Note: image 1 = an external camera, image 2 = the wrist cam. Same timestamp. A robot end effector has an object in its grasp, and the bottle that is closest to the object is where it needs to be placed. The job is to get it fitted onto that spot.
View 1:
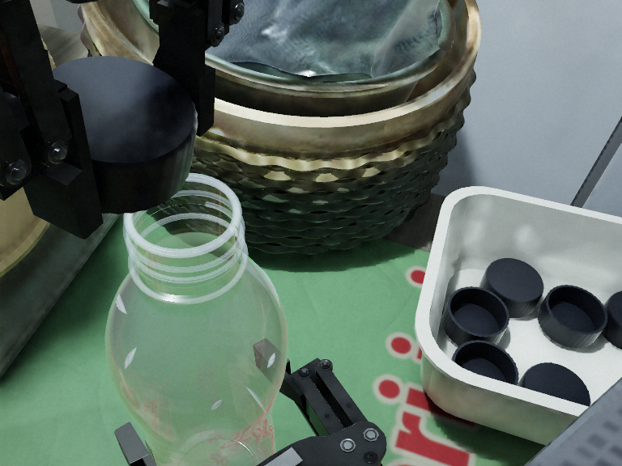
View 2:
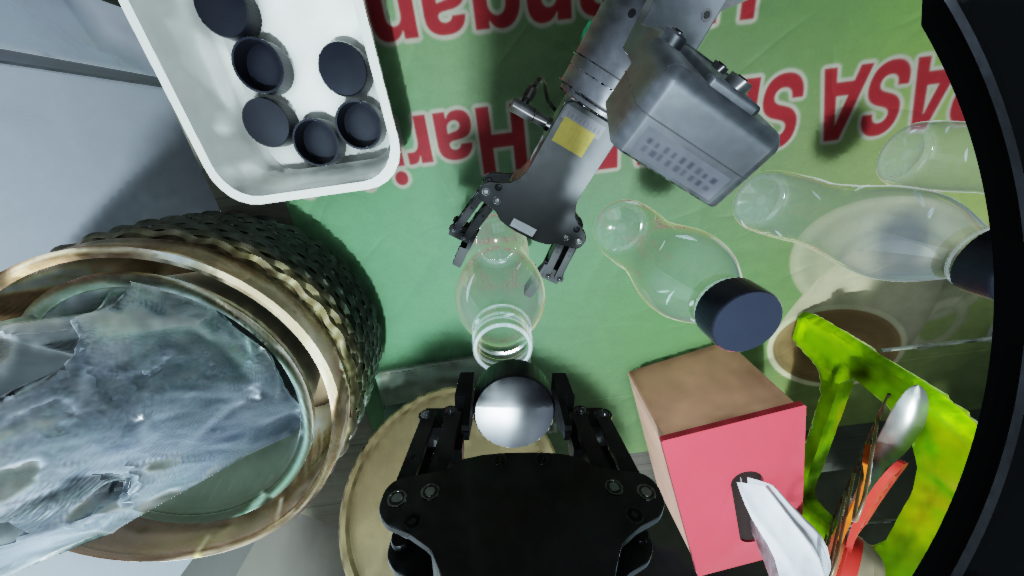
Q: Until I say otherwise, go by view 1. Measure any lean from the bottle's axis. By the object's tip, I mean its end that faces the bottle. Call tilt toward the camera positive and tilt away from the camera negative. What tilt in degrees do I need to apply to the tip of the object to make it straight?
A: +8°
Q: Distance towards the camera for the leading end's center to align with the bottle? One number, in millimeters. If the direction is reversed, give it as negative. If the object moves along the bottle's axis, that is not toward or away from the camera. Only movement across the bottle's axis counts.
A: 8.0
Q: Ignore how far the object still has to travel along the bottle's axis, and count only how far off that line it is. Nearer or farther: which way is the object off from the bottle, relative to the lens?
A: Farther
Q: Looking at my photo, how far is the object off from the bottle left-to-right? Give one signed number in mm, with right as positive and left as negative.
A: -15.6 mm
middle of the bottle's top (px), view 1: (183, 210)
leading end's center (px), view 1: (115, 155)
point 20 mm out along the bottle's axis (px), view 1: (176, 156)
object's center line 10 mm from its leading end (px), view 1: (115, 128)
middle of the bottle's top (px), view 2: (502, 349)
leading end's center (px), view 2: (512, 394)
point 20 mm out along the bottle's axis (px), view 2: (504, 372)
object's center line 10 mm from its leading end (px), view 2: (513, 404)
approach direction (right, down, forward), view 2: [-0.06, -0.42, 0.91]
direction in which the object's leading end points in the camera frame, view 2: [-0.05, -0.21, 0.98]
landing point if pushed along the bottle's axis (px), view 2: (510, 374)
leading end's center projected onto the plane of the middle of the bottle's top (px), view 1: (125, 199)
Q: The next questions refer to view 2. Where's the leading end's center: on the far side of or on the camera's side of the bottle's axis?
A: far side
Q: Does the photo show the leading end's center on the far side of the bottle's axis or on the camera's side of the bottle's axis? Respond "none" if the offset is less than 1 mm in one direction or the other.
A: far side
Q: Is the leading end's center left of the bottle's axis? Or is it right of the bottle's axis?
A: right
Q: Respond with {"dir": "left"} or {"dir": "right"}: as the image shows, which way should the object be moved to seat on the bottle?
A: {"dir": "left"}
